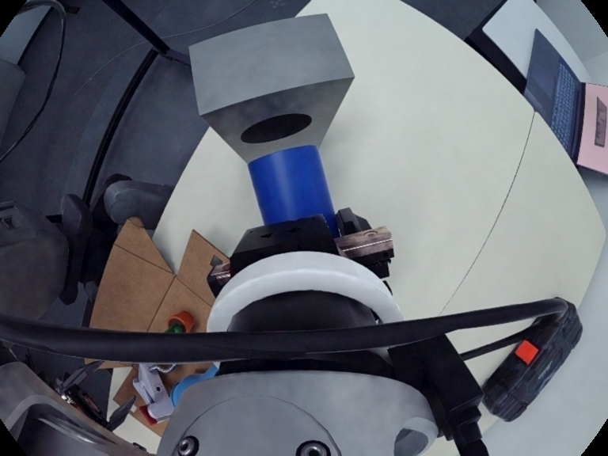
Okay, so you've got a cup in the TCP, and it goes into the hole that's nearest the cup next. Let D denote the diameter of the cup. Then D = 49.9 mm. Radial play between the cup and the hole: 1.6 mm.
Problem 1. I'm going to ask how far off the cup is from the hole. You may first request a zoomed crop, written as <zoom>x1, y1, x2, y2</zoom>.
<zoom>170, 70, 350, 250</zoom>
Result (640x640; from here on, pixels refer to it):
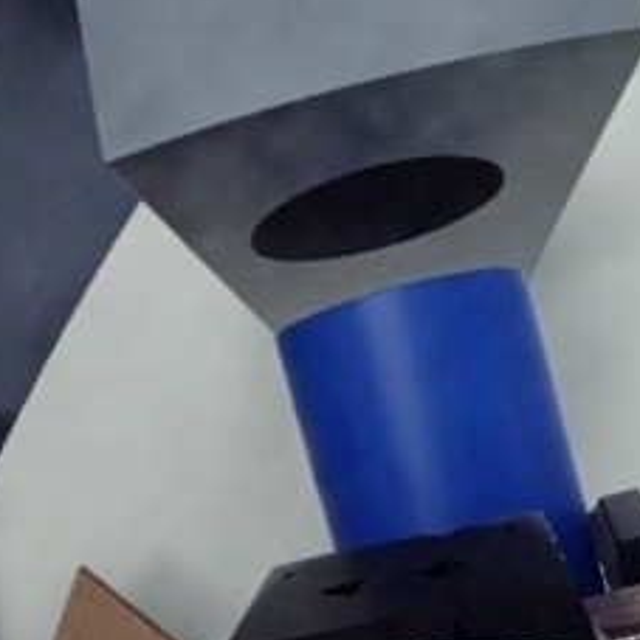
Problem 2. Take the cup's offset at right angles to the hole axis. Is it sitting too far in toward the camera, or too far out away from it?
Too far in toward the camera
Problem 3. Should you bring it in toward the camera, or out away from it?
Out away from it
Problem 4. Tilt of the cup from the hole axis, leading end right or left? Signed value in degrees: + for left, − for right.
-1
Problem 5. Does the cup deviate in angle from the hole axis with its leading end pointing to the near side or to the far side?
near side
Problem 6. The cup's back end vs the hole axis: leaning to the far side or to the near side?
far side
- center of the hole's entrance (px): (378, 212)
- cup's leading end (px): (399, 304)
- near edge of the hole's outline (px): (366, 168)
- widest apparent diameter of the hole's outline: 263 px
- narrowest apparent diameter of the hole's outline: 82 px
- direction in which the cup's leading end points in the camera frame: [-0.25, -0.95, -0.18]
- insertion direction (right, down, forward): [-0.27, -0.96, -0.09]
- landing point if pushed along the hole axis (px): (372, 207)
